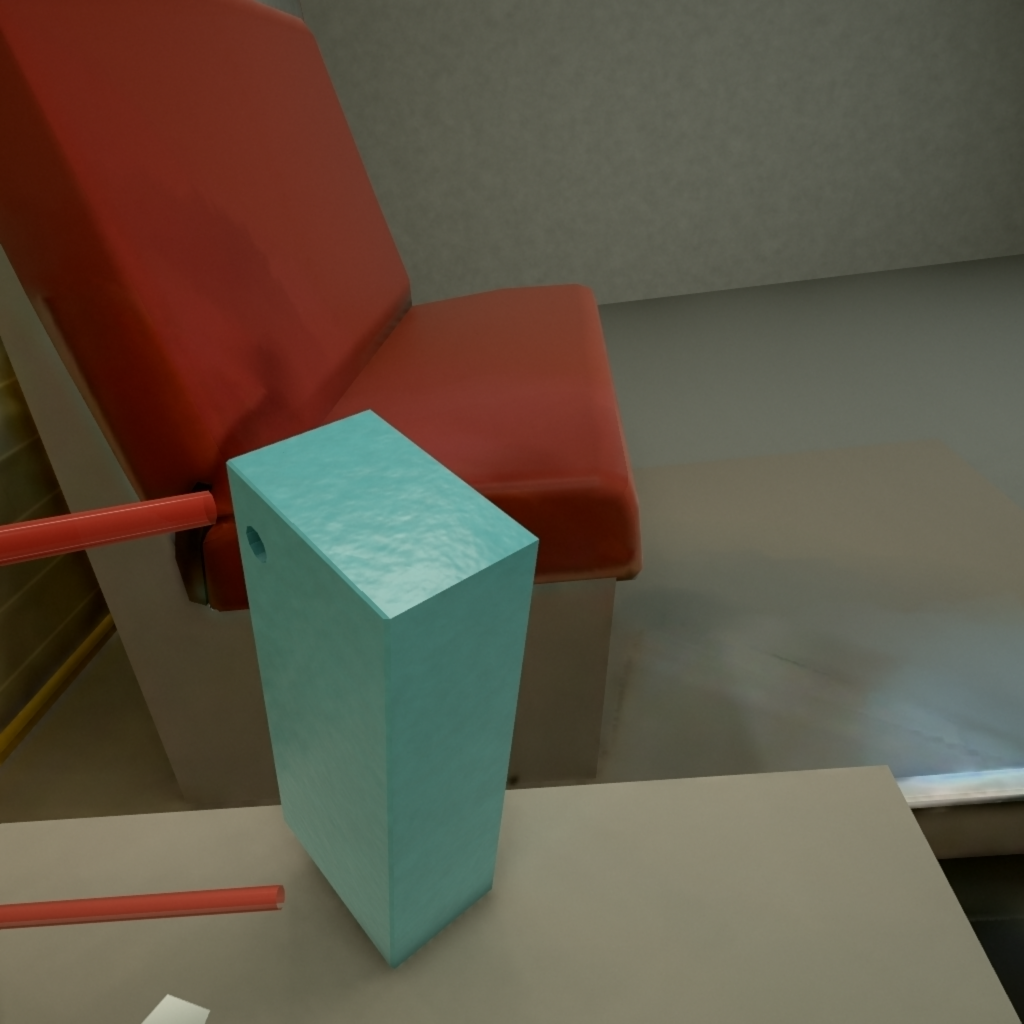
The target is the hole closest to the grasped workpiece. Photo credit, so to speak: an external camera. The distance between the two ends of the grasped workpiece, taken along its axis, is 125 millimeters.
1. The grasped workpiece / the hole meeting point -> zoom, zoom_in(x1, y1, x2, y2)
zoom_in(0, 330, 320, 650)
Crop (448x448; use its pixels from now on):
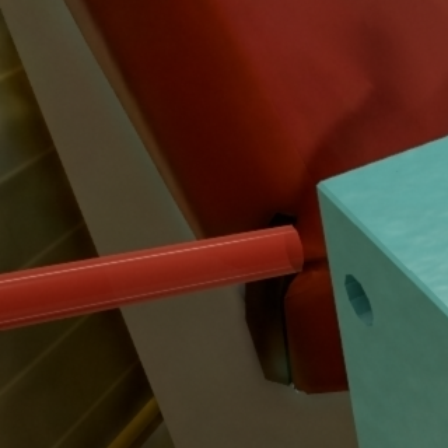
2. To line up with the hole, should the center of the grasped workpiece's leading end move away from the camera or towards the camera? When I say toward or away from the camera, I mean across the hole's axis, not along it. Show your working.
Leading end at (293,248), hole at (358,300)
Gap along the axis ≈ 6.0 mm
Pushed straight in, it lands at (343,229)
Its miss has a component of 14.2 px towards the camera
Scale that way ≈ 2.74 px/mm
Offset = 14.2 / 2.74 = 5.2 mm
So: Away
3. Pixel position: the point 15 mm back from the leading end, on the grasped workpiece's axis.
(152,274)
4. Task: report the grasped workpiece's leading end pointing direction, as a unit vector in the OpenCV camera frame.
[0.76, -0.18, 0.62]
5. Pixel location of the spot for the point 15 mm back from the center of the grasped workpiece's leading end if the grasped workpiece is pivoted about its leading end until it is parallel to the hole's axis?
(159,300)
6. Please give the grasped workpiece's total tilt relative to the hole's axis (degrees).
11
